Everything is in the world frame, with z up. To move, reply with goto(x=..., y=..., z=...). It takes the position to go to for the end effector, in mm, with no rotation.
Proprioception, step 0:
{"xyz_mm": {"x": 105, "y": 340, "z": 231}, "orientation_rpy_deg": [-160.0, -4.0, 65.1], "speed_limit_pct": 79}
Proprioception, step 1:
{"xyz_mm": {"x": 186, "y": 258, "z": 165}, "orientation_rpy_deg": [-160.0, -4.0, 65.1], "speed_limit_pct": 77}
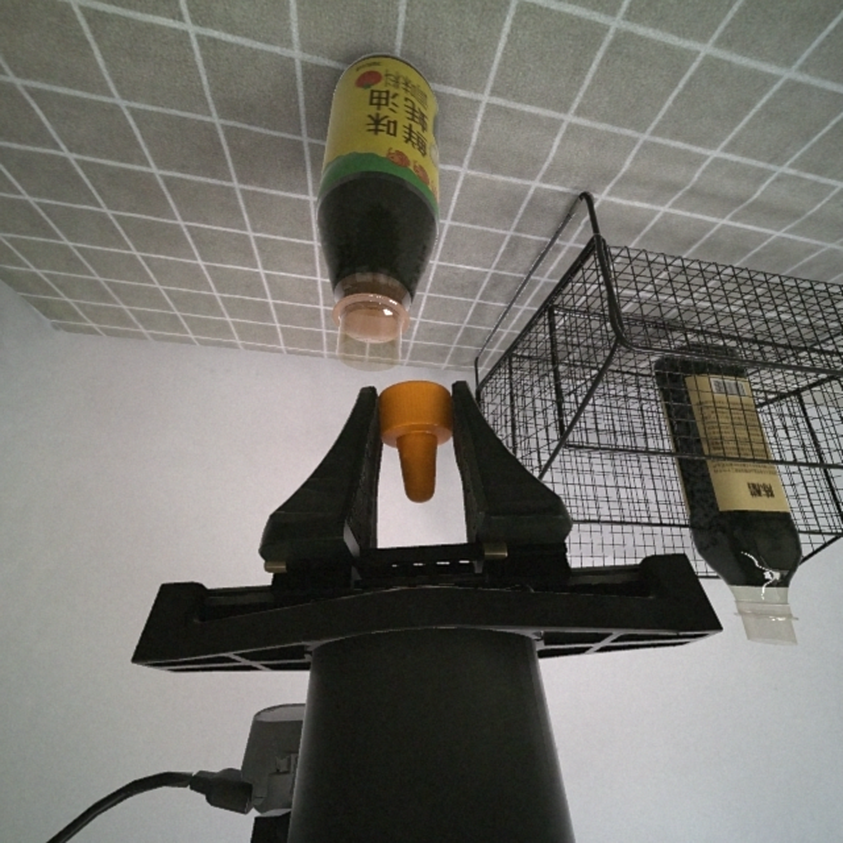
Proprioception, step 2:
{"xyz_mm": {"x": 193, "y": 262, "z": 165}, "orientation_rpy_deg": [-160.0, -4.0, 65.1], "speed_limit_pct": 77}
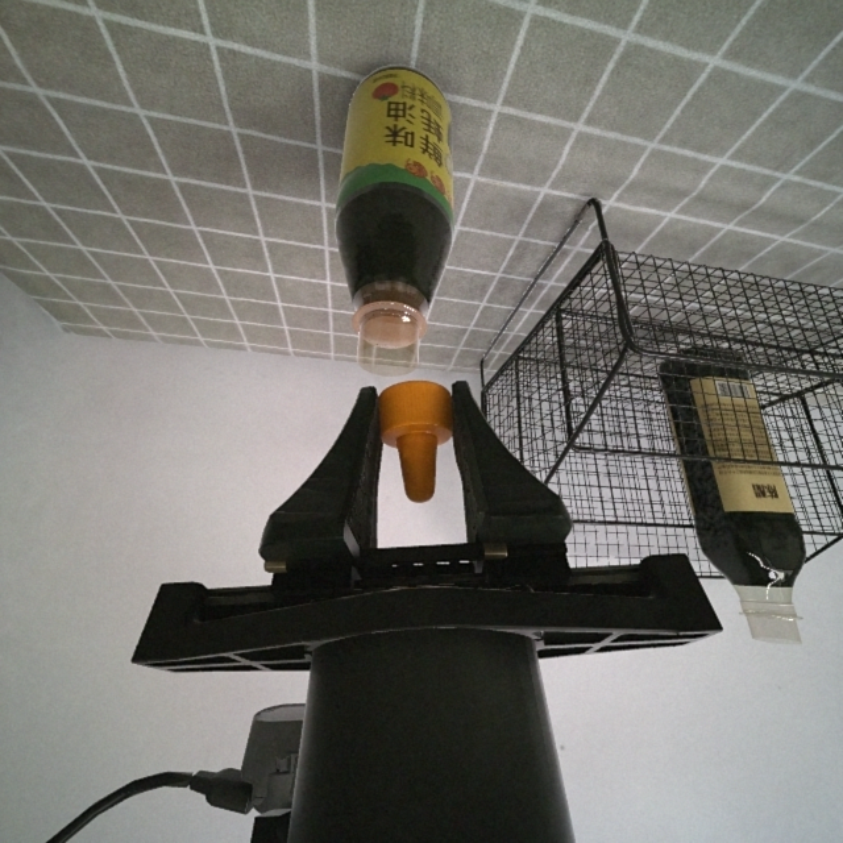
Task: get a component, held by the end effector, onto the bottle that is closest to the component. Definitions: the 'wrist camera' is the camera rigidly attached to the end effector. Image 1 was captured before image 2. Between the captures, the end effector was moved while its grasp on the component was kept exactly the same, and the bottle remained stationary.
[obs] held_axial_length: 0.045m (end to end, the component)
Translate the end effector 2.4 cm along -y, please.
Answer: goto(x=193, y=238, z=165)
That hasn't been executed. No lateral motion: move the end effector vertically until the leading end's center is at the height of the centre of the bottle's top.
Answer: goto(x=193, y=262, z=140)
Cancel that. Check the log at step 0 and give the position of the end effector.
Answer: {"x": 105, "y": 340, "z": 231}
